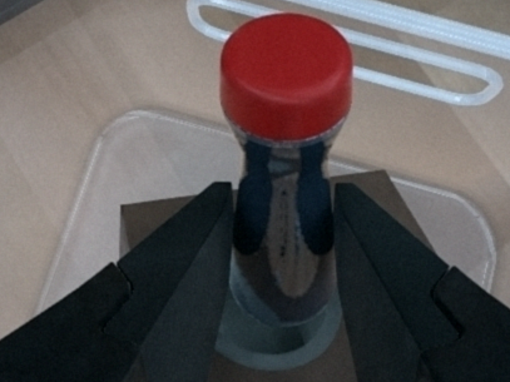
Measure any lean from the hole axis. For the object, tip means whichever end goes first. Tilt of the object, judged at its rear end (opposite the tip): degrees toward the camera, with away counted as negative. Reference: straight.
9°
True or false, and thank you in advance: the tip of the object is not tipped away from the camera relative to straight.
False
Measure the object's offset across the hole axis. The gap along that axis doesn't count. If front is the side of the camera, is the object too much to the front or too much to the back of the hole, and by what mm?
Too much to the back, 0.9 mm.
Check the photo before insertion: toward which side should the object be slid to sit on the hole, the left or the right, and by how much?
The left, 2.2 mm
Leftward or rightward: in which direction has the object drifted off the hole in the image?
Rightward
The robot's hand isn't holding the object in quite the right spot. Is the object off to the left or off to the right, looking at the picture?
It's off to the right.
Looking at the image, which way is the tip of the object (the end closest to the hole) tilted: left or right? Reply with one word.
right
